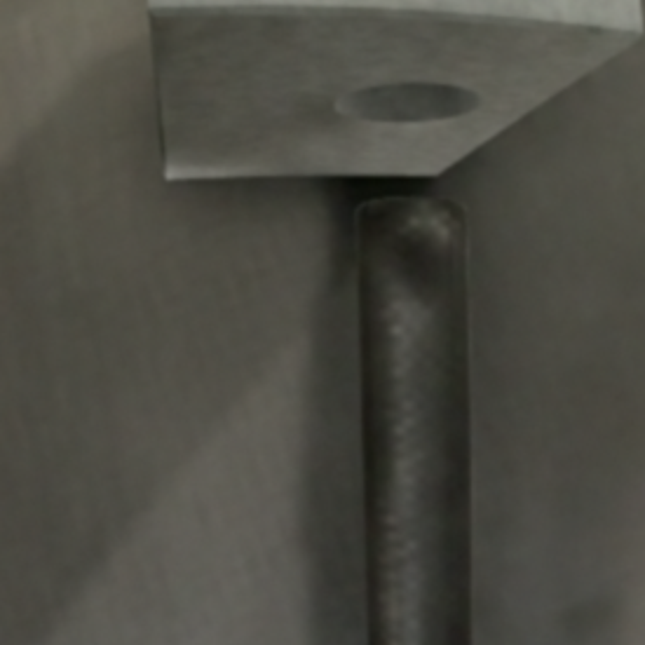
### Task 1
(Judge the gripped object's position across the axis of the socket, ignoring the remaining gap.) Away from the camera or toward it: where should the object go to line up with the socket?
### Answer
Away from it
